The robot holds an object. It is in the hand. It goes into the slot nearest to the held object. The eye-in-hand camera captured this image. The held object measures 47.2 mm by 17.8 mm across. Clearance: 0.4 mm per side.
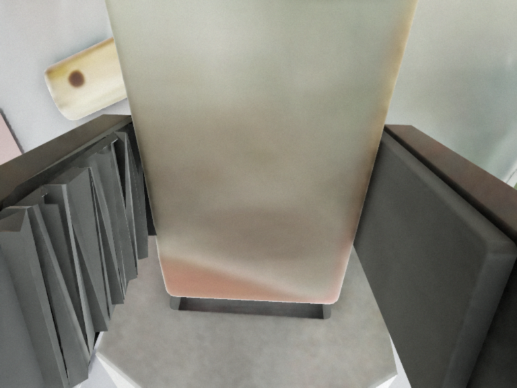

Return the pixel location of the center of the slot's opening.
(251, 286)
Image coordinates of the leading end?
(252, 276)
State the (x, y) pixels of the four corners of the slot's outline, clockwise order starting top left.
(180, 257), (326, 266), (331, 319), (167, 309)
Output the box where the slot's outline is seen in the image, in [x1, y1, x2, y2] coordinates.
[167, 257, 331, 319]
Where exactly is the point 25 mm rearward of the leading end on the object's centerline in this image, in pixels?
(253, 212)
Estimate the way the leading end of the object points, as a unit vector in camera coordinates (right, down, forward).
[-0.02, 0.78, 0.63]
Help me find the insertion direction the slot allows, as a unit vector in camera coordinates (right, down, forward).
[-0.02, 0.73, 0.69]
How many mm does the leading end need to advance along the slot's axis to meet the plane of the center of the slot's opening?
7.7 mm
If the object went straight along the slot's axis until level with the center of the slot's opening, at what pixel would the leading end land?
(251, 291)
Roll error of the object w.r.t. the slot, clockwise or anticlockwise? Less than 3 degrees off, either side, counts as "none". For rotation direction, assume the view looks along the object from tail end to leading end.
none
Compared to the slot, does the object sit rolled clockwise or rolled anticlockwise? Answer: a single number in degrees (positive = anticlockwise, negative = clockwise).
0
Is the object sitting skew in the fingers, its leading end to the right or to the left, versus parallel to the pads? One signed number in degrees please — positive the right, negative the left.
0
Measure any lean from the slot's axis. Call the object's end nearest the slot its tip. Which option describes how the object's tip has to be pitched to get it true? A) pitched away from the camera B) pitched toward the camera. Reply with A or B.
A
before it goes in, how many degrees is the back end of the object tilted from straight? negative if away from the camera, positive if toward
-4°
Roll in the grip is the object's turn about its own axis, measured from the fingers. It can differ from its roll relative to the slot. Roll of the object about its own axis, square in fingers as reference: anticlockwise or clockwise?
clockwise
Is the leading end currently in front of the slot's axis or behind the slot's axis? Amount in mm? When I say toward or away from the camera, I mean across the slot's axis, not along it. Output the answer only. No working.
1.6 mm in front
